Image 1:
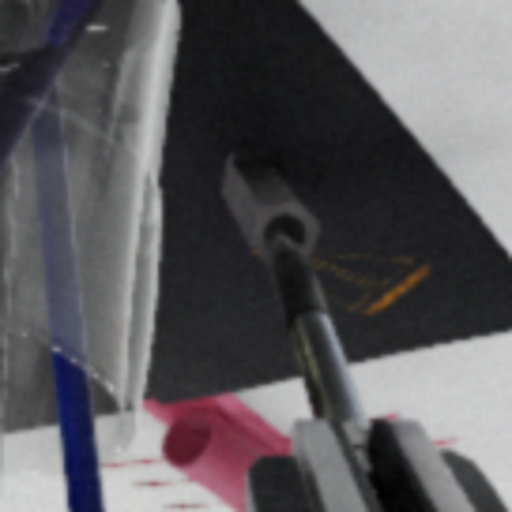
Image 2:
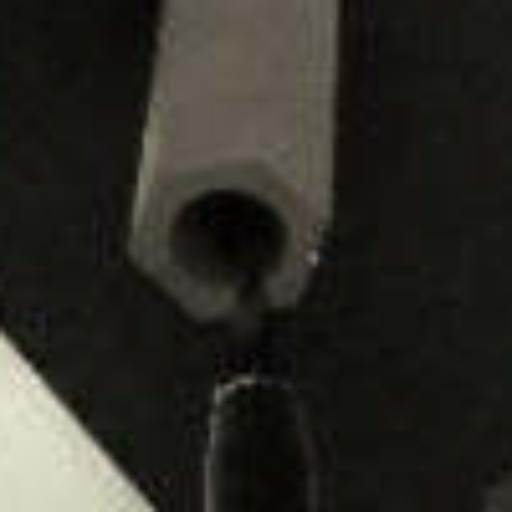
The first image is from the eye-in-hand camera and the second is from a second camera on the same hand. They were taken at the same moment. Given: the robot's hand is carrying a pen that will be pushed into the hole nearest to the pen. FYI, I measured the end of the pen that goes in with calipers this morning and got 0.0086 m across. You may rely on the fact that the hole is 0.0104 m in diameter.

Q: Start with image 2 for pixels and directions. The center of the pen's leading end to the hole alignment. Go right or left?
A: left

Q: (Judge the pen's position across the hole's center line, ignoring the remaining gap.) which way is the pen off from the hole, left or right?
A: right

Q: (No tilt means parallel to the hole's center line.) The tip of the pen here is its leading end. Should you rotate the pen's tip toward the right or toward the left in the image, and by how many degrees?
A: Toward the right, 4°

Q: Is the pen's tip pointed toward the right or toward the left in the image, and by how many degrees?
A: Toward the left, 4°

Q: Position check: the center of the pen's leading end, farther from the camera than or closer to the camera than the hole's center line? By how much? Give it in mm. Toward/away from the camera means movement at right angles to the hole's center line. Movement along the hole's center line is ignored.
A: farther, 0.6 mm
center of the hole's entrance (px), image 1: (284,235)
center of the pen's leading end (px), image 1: (279,236)
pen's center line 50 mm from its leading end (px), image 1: (300,300)
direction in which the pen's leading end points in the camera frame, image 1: [0.00, -0.33, 0.95]
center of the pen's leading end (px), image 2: (250,278)
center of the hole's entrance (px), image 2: (228,239)
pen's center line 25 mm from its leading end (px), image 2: (258,453)
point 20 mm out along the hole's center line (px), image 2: (215,373)
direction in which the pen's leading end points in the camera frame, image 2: [-0.03, -0.56, 0.83]
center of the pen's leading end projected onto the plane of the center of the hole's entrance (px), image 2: (253,247)
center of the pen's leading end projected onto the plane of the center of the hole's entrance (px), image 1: (276,231)

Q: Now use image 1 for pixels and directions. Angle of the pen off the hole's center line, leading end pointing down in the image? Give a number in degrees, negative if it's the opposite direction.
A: 0
